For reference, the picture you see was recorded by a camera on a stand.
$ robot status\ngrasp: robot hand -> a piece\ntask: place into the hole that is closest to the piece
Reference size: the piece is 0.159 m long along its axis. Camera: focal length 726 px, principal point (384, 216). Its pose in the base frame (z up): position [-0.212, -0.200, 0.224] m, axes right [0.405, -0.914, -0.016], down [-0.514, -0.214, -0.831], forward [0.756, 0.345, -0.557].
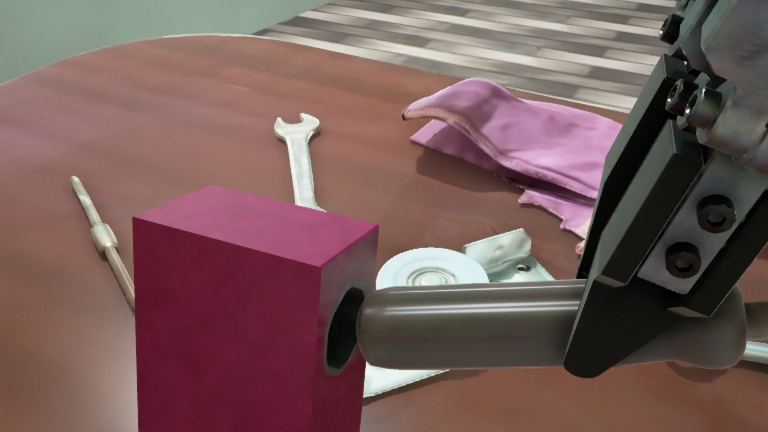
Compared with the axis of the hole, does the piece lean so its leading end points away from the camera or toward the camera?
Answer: Away

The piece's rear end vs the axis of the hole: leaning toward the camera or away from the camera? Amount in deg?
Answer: Toward, 4°

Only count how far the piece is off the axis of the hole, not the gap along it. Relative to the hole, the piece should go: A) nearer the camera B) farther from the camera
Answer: B

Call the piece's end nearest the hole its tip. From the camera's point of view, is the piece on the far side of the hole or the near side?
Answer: The near side

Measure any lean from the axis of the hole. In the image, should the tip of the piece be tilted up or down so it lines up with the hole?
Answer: up

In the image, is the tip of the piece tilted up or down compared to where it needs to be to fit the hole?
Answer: down

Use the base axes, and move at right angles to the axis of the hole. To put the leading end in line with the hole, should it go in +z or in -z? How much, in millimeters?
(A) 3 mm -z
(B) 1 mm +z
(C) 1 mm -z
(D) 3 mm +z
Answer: A

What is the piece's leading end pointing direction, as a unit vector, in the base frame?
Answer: [-0.15, 0.96, -0.25]

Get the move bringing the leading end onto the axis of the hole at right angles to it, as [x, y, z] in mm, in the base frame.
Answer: [1.9, 0.0, -3.3]
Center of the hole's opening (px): (346, 328)
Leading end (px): (364, 329)
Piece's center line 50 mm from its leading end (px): (572, 324)
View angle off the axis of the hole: 69°
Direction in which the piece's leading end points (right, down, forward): [-0.93, 0.08, 0.35]
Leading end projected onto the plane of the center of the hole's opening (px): (342, 322)
